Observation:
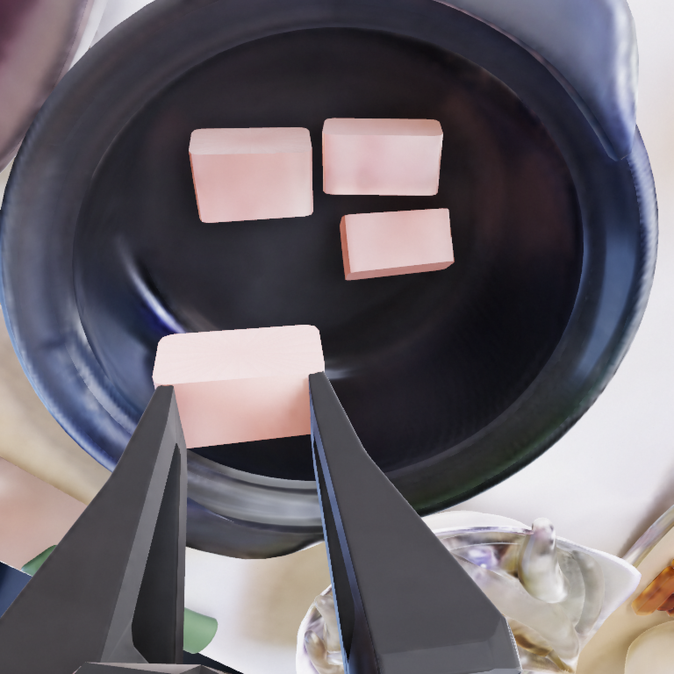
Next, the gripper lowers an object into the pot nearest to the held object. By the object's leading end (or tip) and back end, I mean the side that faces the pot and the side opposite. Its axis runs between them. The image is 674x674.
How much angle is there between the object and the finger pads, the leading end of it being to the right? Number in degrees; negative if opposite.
0
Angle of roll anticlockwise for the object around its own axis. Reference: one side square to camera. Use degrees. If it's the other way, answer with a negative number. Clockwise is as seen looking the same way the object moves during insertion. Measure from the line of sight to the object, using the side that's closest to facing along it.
6
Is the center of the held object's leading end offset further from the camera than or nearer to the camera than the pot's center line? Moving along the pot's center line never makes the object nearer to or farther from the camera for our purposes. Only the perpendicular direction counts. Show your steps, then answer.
Leading end at [243, 361], pot at [334, 323]
Gap along the axis ≈ 19.0 mm
Pushed straight in, it lands at [244, 320]
Its miss has a component of 10.3 px nearer to the camera
Scale that way ≈ 2.89 px/mm
Offset = 10.3 / 2.89 = 3.6 mm
Answer: Nearer
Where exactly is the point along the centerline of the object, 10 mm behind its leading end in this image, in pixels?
[243, 386]
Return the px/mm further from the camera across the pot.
2.8
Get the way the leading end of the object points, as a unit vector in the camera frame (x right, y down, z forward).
[-0.12, -0.59, 0.80]
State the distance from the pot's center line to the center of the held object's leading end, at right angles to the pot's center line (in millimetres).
25.6
